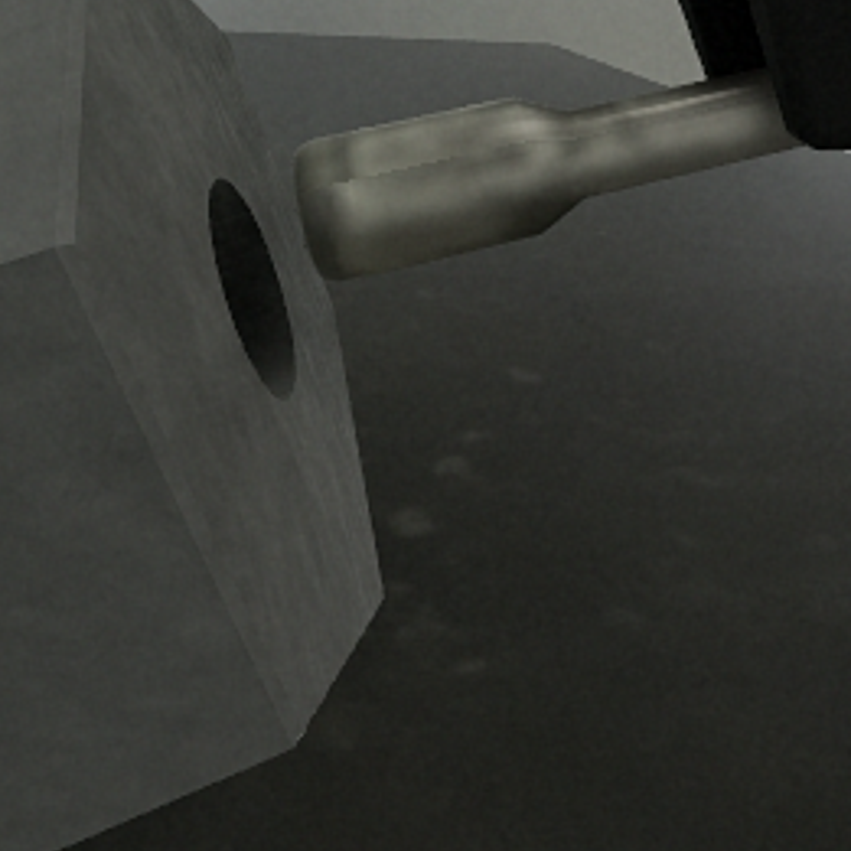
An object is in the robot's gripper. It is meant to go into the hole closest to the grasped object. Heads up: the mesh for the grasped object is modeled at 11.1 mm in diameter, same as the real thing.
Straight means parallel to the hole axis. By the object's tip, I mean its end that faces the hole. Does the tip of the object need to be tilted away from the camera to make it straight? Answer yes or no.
yes

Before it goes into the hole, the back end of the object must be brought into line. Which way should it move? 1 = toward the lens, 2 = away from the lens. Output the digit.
1

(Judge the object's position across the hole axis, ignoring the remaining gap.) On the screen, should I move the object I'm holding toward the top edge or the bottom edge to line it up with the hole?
bottom

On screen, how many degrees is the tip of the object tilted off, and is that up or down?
6°, up
